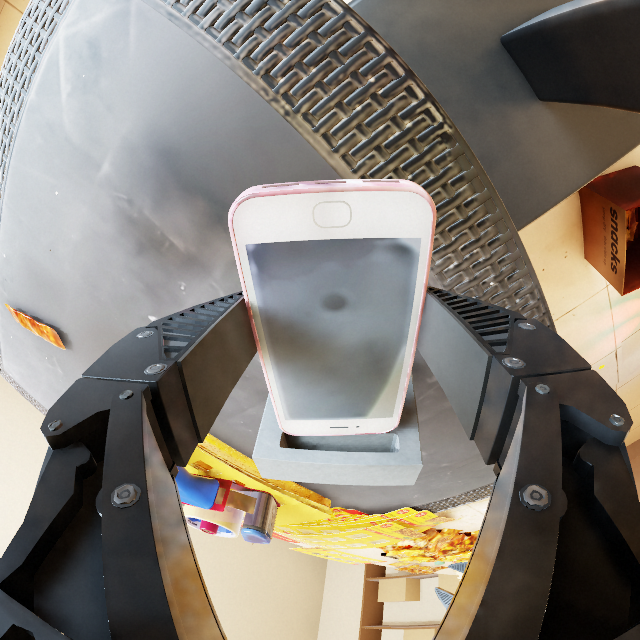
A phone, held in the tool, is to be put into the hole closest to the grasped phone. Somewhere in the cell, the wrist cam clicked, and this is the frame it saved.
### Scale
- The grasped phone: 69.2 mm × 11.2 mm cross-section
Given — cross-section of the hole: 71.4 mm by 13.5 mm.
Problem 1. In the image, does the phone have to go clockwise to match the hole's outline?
Yes.

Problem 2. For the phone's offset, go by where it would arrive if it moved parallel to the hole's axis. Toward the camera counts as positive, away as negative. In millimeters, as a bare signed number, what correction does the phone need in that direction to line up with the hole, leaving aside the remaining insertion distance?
6.9

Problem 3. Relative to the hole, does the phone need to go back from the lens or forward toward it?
Forward toward the lens, 6.9 mm.

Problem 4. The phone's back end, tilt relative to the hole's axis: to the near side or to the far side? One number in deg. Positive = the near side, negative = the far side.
1

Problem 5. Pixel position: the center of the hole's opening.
(339, 441)

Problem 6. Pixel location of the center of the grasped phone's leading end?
(339, 429)

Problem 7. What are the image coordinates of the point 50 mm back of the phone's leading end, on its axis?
(337, 375)

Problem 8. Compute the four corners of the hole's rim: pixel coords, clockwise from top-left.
(282, 429), (398, 433), (399, 452), (278, 447)

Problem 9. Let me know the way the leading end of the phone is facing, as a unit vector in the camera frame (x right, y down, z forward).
[0.06, 0.78, 0.63]

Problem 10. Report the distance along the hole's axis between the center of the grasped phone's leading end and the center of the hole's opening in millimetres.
3.7 mm

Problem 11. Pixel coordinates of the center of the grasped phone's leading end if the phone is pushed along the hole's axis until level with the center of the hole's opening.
(339, 432)

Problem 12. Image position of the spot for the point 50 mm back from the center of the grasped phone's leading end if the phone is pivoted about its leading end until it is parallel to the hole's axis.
(337, 373)

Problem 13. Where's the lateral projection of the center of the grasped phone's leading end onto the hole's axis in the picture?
(339, 438)
